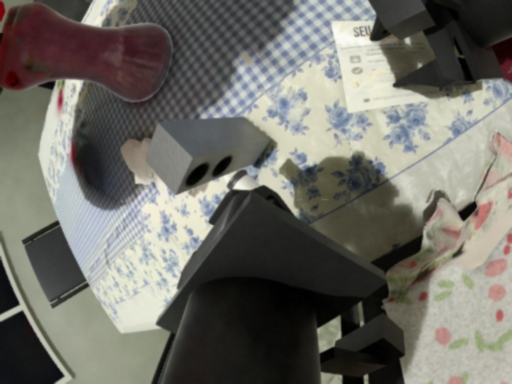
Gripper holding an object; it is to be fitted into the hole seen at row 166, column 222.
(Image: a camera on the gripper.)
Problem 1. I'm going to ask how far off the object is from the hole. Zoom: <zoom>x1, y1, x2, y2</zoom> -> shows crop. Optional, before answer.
<zoom>170, 130, 270, 230</zoom>
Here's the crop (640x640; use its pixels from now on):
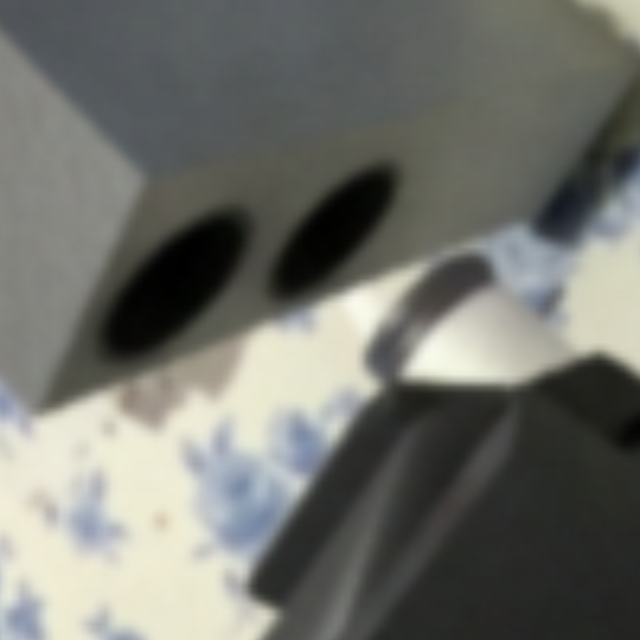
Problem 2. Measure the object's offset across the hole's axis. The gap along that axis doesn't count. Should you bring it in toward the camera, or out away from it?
Out away from it
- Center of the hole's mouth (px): (335, 232)
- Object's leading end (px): (420, 311)
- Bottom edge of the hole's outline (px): (280, 290)
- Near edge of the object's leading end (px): (401, 293)
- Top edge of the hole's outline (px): (390, 174)
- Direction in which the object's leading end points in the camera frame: [-0.72, -0.67, 0.20]
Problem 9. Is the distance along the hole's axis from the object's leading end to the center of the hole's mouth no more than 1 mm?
No
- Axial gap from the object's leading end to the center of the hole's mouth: 20.0 mm
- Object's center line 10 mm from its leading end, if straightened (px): (477, 364)
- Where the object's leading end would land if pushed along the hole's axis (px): (312, 208)
